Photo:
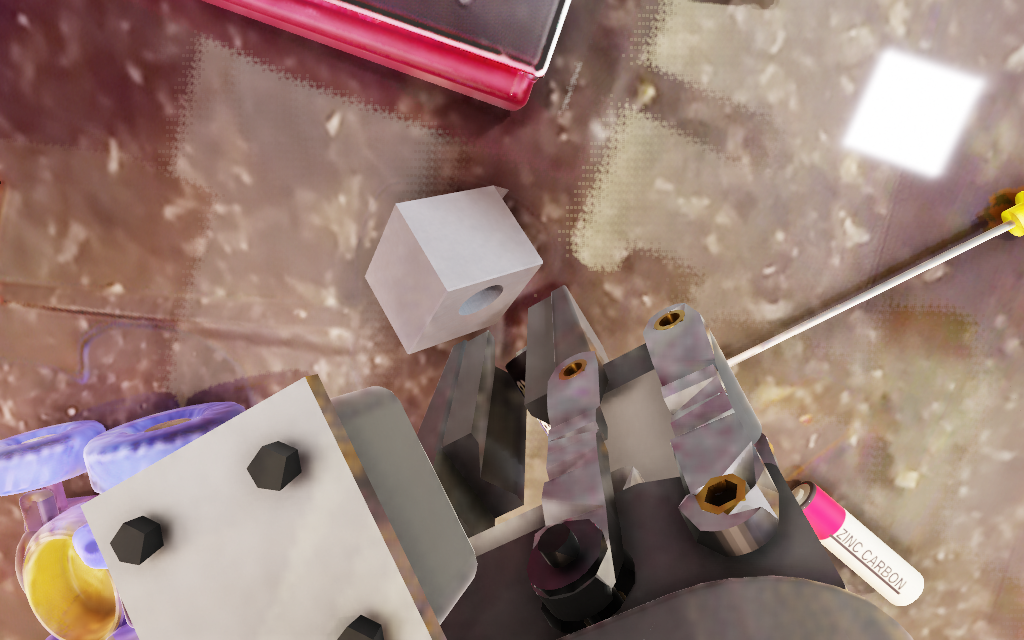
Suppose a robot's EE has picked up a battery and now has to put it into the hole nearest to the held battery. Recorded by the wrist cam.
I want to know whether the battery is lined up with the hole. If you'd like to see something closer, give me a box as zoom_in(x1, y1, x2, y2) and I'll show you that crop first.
zoom_in(410, 270, 570, 430)
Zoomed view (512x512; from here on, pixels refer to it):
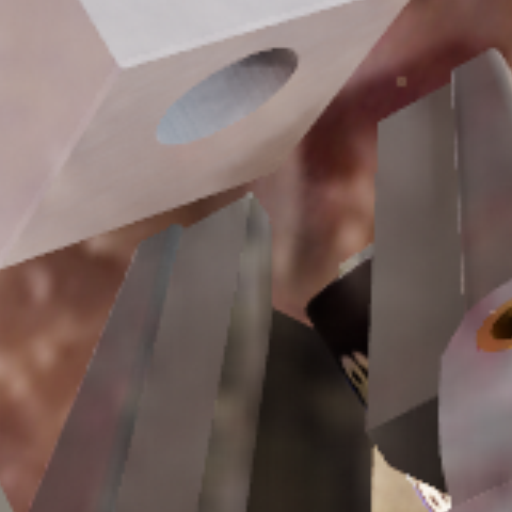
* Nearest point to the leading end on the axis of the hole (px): (328, 262)

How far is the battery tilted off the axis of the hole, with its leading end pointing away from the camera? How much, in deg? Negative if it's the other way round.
-7.5

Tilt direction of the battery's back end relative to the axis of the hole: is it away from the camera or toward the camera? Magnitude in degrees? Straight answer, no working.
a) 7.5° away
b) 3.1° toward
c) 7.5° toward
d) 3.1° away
a
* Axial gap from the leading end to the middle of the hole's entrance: 18.0 mm
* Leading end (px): (360, 254)
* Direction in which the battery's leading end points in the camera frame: [-0.53, -0.83, 0.15]
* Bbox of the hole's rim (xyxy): [155, 47, 298, 144]
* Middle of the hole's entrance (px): (227, 97)

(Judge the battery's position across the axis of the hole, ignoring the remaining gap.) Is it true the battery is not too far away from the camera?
No

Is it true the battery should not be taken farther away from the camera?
Yes
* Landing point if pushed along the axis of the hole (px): (260, 92)
